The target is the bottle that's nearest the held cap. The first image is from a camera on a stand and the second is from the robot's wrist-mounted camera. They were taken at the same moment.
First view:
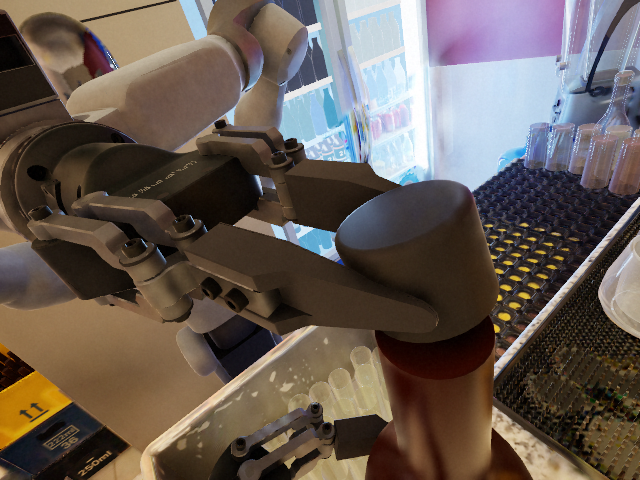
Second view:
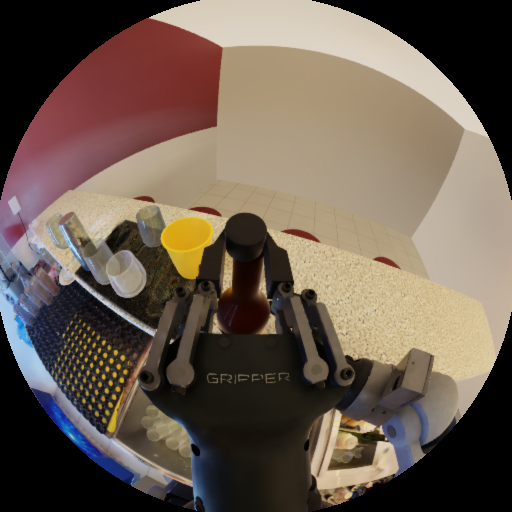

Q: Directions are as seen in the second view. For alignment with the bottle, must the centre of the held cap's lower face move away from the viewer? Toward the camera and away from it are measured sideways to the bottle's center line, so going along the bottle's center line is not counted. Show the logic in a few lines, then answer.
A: The second view: leading end at [244, 245], bottle at [249, 248]
The first view: leading end at [429, 293], bottle at [430, 324]
Let g be the gap along the axis, d the offset away from the second view's camera, and s the offset to the right in the second view
s ≈ -4.7 mm
In the second view it looks 2.4 mm out along the axis: 0.71 g + 0.7 d + 0.01 s = 2.4
In the first view it looks 7.4 mm out along the axis: 0.63 g - 0.35 d - 0.69 s = 7.4
Solving: g = 5.5 mm, d = -2.0 mm
Answer: Yes
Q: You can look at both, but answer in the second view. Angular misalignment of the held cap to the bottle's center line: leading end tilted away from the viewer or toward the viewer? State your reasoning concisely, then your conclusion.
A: If it were straight, the held cap would be seen about 46° from end-on
It's seen about 32° from end-on
Its back end leans 46 - 32 = 14° toward the viewer, so its leading end points away from the viewer
Answer: Away
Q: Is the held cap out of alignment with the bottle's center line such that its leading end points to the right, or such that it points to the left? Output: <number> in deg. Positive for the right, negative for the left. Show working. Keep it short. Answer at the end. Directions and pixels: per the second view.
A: Leading end at [244, 245]
20 mm back along its center line: [245, 230]
If it were straight, that would be at [245, 226]
The difference has a component of 0.4 px to the right
At about 1.34 px/mm, that's 0.4 / 1.34 = 0.3 mm
Its back end leans asin(0.3 / 20) = 1° that way, so its leading end points to the left
Answer: -1
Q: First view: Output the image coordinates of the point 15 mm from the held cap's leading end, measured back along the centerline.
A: [409, 245]
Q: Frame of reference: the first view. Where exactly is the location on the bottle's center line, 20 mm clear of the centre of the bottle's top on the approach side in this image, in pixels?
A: [424, 262]
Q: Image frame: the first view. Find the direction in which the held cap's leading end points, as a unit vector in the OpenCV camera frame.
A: [0.44, 0.81, 0.38]
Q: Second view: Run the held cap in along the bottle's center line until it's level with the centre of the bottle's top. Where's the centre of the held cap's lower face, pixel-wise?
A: [243, 249]
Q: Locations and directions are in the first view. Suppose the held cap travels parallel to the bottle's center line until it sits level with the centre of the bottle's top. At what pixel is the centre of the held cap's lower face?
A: [430, 308]
